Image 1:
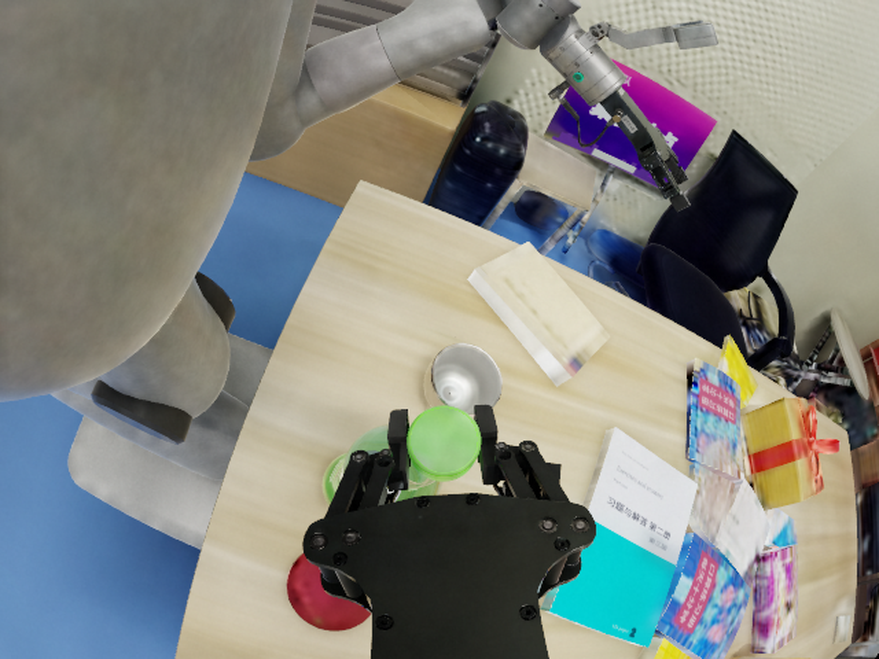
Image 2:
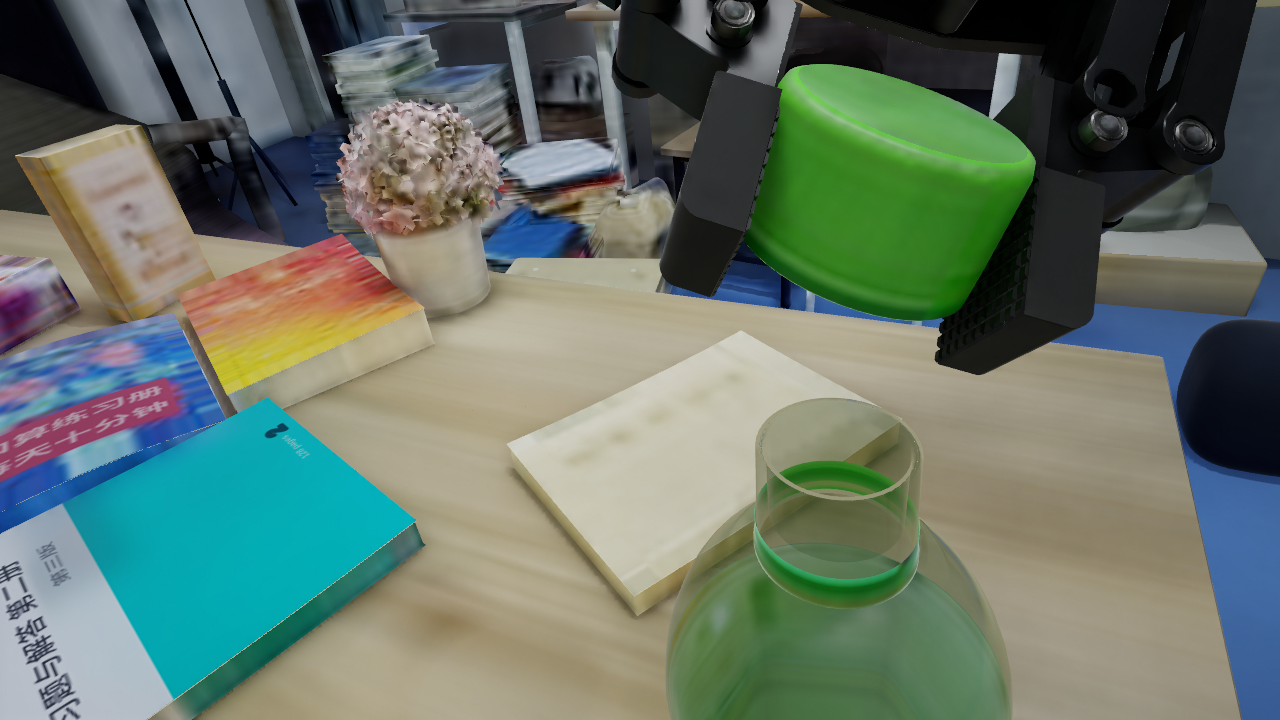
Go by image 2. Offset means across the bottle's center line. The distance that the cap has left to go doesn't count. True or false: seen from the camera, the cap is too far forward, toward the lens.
True
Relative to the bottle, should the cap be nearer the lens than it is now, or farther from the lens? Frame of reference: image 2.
Farther
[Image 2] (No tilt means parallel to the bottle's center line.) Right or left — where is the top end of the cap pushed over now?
It is pushed over to the right.
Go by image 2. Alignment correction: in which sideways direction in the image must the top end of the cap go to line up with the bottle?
Left
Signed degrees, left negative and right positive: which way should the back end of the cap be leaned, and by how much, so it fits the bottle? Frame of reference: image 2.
-20°
